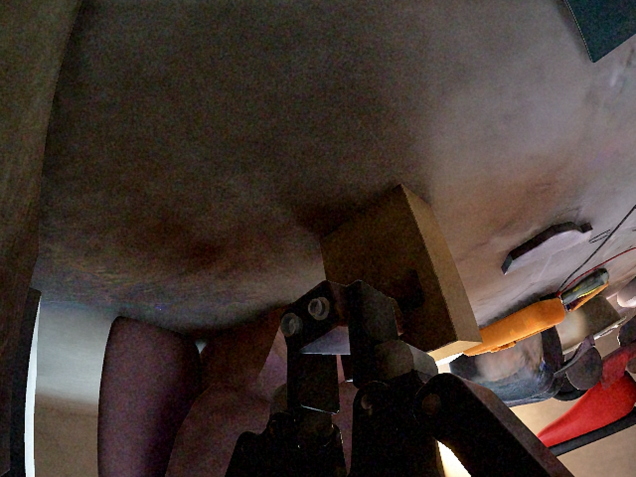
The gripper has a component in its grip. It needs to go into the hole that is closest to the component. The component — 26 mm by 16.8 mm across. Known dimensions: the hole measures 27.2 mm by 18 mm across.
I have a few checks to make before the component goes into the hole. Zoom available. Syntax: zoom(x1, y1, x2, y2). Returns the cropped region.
zoom(240, 200, 430, 390)
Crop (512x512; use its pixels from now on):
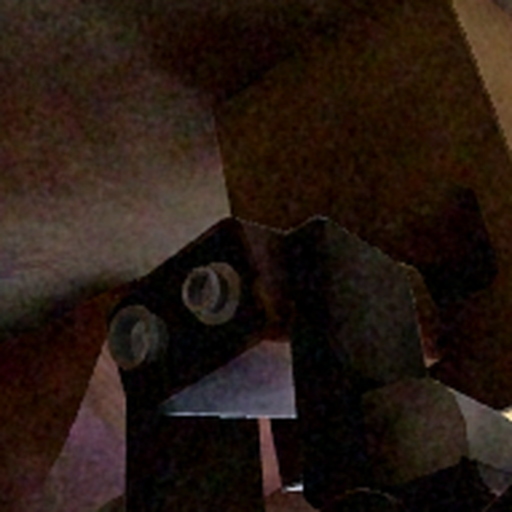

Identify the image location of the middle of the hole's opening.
(417, 263)

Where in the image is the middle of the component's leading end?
(372, 343)

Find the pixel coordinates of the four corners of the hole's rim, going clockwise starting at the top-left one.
(341, 247), (469, 177), (503, 279), (364, 344)

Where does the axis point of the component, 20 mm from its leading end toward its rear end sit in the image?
(299, 334)

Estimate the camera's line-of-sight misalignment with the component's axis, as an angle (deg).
32

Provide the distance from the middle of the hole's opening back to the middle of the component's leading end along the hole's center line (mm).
2

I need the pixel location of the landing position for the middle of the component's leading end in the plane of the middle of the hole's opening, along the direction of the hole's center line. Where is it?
(380, 344)

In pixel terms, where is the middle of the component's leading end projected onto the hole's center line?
(409, 260)

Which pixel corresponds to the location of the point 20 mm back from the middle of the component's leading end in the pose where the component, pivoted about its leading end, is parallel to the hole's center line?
(293, 330)

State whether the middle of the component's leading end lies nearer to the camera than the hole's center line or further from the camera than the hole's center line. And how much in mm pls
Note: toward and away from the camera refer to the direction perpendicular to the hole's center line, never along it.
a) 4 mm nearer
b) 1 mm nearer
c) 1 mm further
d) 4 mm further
d

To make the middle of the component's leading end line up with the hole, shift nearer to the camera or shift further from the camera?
nearer

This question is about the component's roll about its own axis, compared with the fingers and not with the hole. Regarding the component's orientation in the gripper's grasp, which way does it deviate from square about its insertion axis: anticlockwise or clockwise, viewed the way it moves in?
Anticlockwise

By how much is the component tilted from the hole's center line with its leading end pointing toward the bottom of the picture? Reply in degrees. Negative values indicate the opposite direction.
-1

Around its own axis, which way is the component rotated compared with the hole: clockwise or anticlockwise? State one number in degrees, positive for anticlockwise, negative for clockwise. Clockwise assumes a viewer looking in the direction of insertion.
8

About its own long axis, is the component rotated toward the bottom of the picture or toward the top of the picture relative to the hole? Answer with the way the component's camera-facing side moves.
up

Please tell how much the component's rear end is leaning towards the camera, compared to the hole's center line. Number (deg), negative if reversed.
4

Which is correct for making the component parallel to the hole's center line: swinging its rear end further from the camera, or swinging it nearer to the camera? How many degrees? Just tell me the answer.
4° further

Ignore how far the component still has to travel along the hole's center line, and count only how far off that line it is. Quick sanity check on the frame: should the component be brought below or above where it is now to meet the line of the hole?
Above
